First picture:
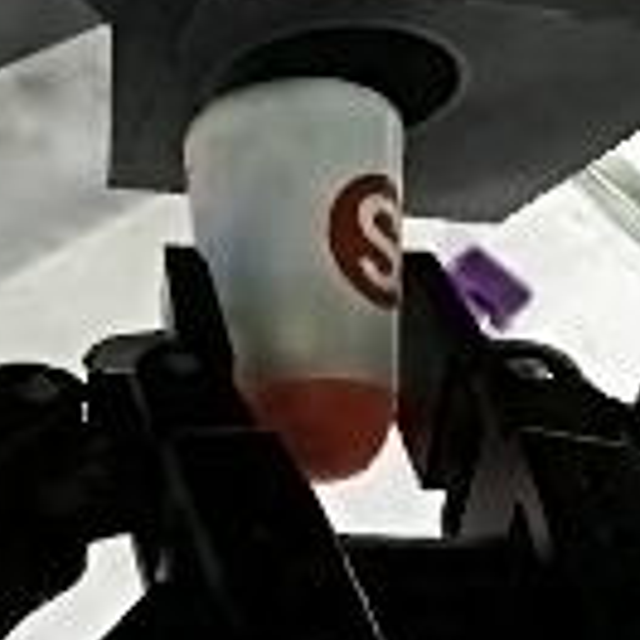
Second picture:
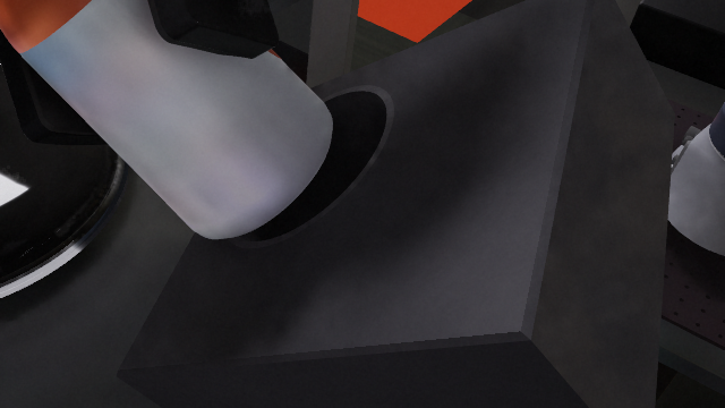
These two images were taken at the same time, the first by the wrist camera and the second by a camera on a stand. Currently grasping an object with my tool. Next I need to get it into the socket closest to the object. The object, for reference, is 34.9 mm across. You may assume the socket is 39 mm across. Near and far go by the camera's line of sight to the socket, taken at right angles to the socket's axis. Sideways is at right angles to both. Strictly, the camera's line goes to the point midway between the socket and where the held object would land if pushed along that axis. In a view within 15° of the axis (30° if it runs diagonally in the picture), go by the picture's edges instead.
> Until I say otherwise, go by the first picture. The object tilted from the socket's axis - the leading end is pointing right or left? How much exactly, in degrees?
Left, 0.7 degrees
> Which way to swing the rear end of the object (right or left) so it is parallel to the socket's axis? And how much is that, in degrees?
Left, 0.7 degrees
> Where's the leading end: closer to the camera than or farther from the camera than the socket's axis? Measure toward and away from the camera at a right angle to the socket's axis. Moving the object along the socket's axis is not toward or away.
Farther
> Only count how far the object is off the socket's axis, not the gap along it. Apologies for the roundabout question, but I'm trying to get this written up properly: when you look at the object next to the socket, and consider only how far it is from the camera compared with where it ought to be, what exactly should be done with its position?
Move it closer to the camera
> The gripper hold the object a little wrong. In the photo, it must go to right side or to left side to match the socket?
Right side
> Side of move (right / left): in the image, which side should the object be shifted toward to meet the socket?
Right
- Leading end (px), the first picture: (291, 121)
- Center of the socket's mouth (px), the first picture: (331, 93)
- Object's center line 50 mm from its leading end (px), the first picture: (300, 421)
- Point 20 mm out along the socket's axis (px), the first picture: (334, 209)
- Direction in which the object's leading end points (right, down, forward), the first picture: [0.01, -0.98, 0.20]
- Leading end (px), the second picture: (268, 175)
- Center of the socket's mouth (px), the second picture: (304, 162)
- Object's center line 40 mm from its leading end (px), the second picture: (114, 19)
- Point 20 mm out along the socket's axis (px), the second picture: (236, 90)
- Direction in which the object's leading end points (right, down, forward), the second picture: [0.57, 0.63, 0.53]
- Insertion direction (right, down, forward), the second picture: [0.58, 0.63, 0.51]
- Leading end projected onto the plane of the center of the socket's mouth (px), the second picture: (278, 185)
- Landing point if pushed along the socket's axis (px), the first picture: (290, 104)
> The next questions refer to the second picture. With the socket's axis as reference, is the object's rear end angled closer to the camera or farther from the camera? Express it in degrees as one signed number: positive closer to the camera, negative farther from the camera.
1.2
